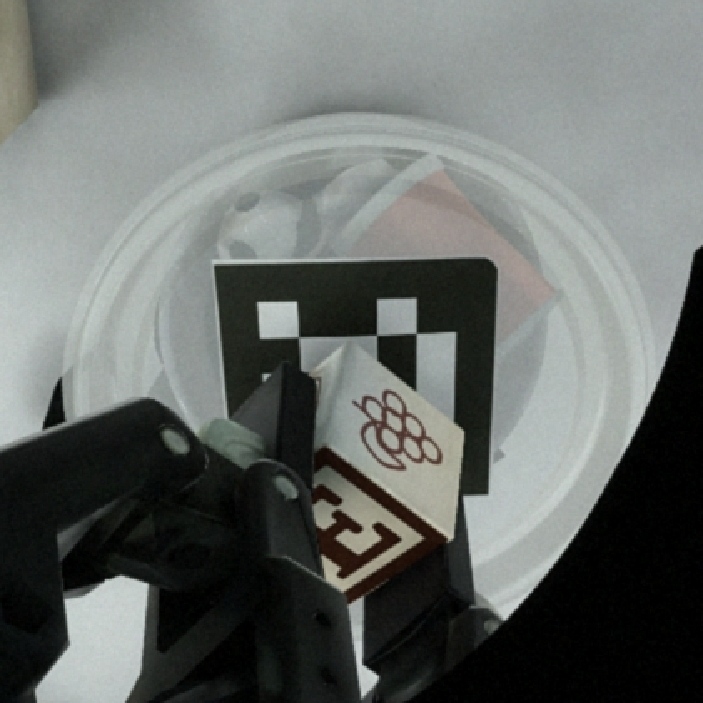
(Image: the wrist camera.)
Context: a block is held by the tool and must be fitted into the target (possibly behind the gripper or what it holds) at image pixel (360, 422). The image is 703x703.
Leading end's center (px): (357, 425)
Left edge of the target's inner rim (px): (93, 435)
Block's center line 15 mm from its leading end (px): (345, 477)
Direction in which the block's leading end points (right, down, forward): [0.15, -0.64, 0.75]
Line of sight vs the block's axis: 41°
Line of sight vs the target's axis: 29°
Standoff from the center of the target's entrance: 9.1 mm
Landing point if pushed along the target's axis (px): (356, 402)
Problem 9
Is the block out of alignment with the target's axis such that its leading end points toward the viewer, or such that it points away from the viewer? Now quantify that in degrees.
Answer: Toward, 10°
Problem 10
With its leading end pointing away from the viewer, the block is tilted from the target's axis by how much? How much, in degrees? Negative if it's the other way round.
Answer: -10
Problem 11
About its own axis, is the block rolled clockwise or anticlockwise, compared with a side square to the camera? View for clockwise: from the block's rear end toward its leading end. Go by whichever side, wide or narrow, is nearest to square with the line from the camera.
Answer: Clockwise
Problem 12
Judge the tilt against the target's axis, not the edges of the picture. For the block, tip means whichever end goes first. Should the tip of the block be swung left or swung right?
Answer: It should be swung left.
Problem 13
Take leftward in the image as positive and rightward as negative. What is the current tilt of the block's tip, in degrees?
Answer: -10°
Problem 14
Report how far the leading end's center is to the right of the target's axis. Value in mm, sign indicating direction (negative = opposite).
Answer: -0.7
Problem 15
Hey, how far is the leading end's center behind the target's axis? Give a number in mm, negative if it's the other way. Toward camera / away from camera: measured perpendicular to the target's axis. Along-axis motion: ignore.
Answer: -4.5
